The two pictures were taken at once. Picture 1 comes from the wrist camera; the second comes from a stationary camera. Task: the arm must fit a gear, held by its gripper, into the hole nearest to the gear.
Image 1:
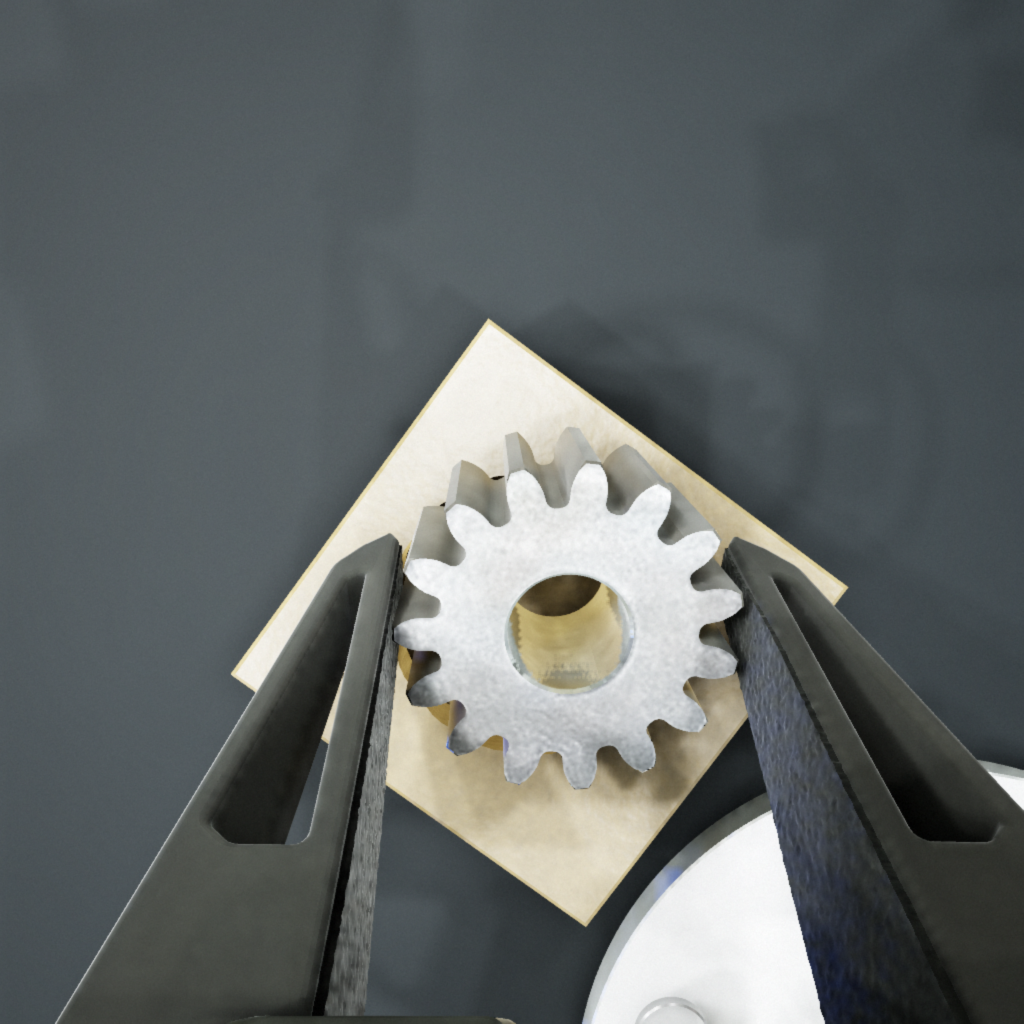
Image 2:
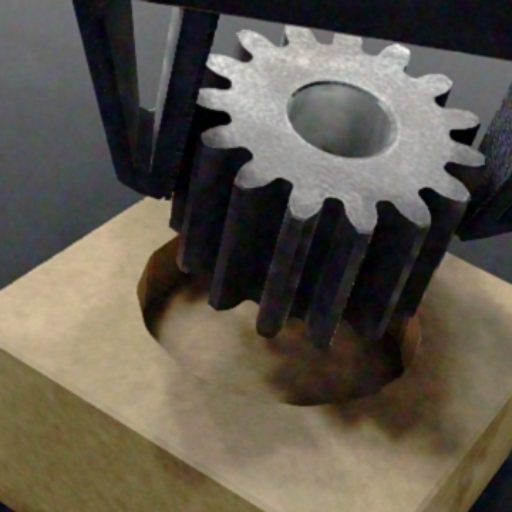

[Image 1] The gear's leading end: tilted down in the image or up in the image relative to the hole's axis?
Up
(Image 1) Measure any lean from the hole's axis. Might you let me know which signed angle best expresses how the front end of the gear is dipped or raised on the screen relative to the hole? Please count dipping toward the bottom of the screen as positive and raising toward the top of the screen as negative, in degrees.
-10°
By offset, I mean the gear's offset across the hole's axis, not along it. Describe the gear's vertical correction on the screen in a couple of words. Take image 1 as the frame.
Move it down
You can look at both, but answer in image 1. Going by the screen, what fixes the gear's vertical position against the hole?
Bring it lower
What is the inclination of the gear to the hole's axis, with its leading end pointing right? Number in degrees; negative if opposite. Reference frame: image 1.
-1
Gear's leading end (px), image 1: (553, 568)
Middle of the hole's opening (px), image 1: (532, 614)
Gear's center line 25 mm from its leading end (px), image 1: (569, 634)
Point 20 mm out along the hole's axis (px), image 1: (536, 644)
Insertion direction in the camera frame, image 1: [0.00, -0.07, 1.00]
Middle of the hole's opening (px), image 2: (281, 303)
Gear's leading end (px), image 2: (303, 241)
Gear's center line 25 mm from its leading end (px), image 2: (341, 118)
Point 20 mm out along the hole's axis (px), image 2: (304, 195)
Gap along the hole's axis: 6.2 mm
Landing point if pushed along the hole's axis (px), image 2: (296, 272)
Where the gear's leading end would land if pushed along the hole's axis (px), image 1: (551, 562)
